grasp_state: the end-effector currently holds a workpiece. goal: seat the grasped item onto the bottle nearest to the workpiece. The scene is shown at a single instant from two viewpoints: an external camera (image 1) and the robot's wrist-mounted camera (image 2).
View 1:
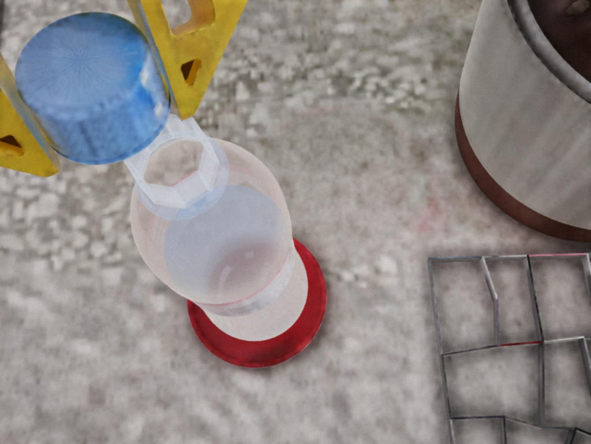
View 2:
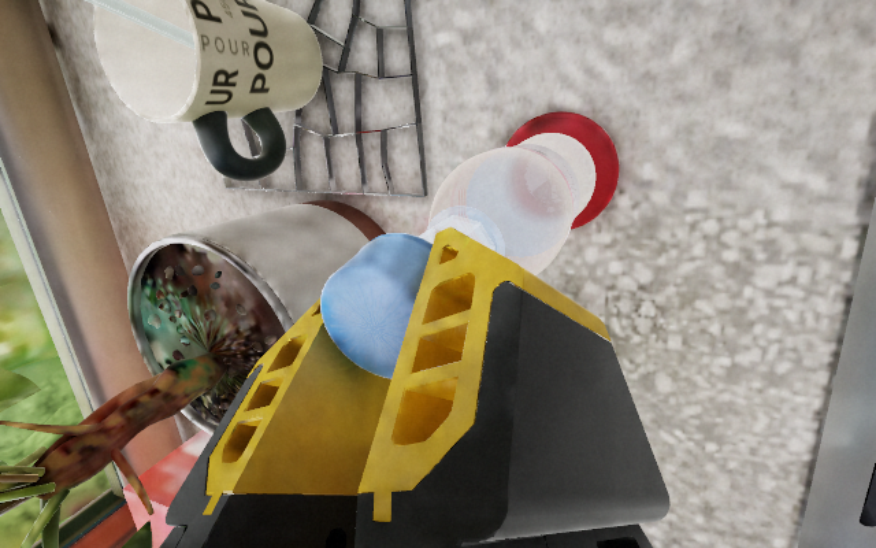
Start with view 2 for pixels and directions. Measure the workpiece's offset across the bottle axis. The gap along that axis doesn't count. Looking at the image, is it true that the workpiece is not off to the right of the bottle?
No
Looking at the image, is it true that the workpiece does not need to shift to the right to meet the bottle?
Yes
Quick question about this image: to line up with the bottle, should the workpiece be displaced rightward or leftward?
It should be displaced leftward.
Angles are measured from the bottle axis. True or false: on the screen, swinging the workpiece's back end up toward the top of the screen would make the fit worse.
False
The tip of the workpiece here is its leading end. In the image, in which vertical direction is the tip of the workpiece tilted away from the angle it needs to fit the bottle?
Up
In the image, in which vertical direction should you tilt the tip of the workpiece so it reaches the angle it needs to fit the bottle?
Down
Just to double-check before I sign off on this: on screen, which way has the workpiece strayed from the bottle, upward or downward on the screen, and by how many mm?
Upward, 5.2 mm
